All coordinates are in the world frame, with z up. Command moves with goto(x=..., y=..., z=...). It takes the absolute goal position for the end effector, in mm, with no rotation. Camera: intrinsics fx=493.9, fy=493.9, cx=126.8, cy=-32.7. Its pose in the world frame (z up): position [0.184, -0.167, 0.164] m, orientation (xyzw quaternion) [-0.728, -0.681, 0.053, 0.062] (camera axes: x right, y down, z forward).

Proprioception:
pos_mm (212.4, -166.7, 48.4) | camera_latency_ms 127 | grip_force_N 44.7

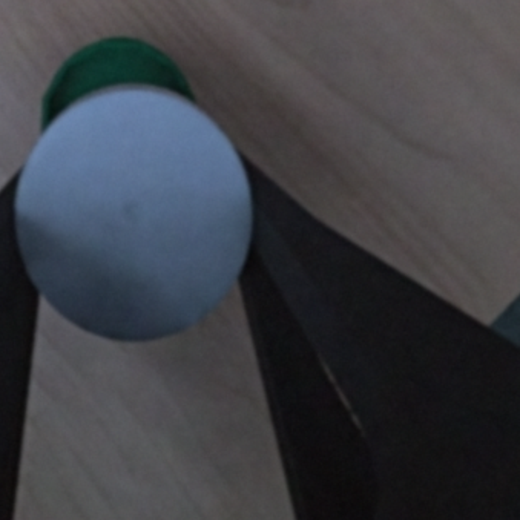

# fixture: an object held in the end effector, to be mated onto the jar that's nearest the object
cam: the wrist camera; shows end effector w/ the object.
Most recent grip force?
44.7 N
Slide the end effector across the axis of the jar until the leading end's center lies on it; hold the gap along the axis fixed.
goto(x=200.5, y=-168.8, z=48.4)
